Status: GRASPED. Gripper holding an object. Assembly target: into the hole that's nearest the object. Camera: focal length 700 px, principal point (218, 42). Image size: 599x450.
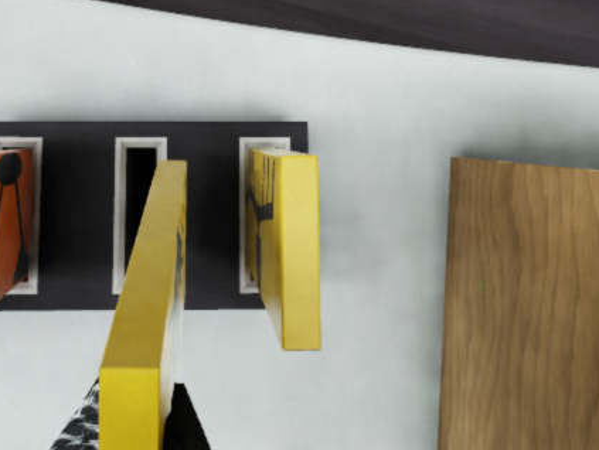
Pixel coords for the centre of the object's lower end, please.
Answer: (171, 227)
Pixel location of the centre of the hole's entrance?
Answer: (140, 214)
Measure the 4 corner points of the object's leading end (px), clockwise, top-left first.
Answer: (158, 159), (186, 160), (184, 294), (156, 293)
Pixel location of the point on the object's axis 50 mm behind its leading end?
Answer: (156, 328)
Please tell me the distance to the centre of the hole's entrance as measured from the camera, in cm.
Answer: 19.6 cm
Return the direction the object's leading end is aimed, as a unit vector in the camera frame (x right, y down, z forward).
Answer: [-0.01, -0.09, 1.00]
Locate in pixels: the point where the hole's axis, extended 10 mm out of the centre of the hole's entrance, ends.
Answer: (137, 218)
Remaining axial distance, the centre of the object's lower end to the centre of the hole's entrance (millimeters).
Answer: Unclear from nearly end-on: probably 9 to 30 mm. A look from the side would help.
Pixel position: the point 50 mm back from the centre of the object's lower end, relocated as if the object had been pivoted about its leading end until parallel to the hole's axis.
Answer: (161, 265)
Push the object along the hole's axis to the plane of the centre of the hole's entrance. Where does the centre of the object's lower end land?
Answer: (173, 219)
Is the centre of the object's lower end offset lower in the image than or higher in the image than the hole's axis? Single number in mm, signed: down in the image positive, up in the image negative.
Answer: +1.3
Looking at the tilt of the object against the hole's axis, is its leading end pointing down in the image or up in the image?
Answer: up
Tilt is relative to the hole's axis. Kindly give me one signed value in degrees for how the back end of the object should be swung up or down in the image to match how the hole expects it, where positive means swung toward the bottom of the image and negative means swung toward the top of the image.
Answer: -13°
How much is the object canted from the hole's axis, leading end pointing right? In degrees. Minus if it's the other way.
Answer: +1
